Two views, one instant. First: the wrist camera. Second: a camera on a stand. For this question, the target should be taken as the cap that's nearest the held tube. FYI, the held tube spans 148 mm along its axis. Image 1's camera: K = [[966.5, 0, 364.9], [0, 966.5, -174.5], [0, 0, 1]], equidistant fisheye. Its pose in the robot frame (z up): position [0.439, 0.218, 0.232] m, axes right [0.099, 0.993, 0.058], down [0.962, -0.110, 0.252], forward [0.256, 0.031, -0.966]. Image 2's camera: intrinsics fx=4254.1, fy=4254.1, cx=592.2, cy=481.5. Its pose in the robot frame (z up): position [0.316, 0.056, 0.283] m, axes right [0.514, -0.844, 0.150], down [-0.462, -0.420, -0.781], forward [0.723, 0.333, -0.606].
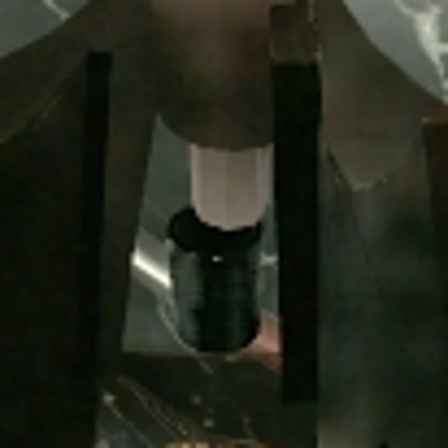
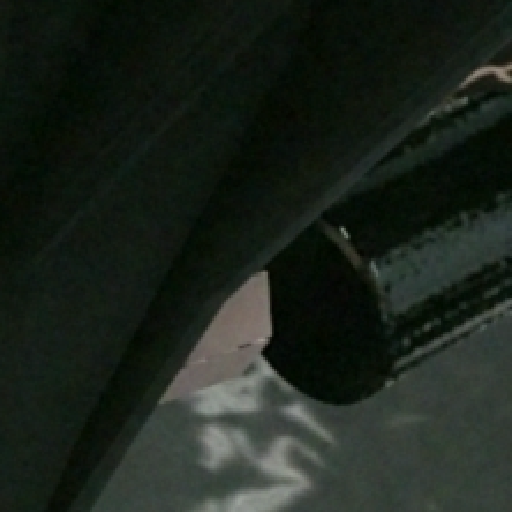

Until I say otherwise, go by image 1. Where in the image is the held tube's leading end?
(229, 202)

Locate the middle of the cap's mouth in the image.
(215, 227)

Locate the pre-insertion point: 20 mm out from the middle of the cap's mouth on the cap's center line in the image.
(214, 135)

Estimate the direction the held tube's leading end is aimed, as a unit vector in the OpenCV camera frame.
[-0.08, 0.91, 0.40]

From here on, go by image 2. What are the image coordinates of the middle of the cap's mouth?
(306, 303)

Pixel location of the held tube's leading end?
(209, 294)

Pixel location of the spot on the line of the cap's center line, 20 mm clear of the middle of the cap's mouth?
(118, 405)

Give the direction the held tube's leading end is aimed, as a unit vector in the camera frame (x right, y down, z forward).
[0.62, -0.25, 0.74]

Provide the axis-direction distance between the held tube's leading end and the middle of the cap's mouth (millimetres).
8

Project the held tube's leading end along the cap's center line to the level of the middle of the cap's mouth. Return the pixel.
(283, 254)

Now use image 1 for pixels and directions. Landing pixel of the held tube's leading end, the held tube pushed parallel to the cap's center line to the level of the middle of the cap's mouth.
(230, 238)

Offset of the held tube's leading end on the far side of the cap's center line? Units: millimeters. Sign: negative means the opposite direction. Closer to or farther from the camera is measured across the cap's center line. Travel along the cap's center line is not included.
-3

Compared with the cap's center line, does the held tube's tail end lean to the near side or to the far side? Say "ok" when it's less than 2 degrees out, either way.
near side

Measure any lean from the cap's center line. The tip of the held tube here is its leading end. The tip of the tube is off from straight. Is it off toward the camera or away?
away
